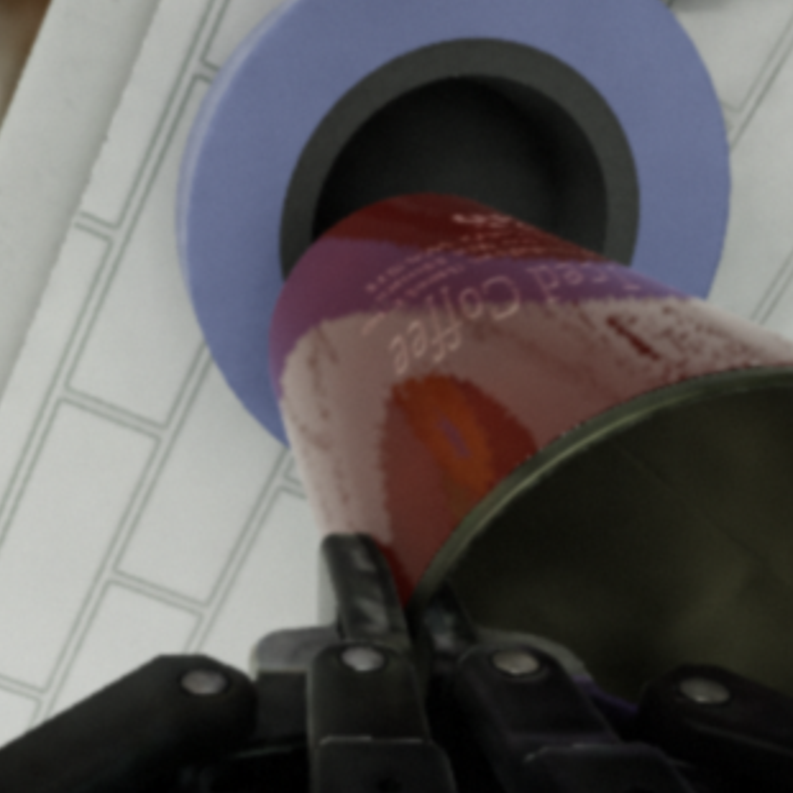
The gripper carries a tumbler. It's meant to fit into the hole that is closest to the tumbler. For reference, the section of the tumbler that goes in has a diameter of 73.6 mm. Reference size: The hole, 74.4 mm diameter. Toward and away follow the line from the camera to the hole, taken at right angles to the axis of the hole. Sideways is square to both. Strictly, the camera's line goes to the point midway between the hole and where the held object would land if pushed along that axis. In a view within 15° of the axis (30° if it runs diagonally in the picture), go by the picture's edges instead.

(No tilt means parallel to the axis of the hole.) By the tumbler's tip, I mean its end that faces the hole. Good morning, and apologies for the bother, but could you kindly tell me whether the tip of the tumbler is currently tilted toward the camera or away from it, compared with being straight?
Toward
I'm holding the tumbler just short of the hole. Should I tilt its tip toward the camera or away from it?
Away from the camera.
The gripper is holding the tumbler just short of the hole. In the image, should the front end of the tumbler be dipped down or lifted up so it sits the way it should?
down
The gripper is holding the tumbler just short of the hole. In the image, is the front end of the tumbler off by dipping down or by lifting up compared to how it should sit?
up
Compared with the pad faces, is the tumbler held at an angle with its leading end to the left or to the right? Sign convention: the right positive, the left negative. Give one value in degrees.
-7
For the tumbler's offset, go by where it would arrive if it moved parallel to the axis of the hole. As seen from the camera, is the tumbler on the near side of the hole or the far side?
near
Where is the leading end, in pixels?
(407, 338)
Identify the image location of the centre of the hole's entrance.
(459, 235)
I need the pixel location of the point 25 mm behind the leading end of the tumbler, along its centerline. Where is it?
(439, 374)
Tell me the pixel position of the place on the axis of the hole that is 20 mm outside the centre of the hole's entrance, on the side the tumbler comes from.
(484, 246)
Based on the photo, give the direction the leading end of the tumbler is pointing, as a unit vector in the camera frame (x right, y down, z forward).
[-0.10, -0.48, 0.87]
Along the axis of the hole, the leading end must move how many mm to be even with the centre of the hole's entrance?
16.7 mm
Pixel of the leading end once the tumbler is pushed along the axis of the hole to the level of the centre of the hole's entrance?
(391, 324)
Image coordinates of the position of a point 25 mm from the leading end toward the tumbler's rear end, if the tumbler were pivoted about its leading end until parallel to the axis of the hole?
(436, 361)
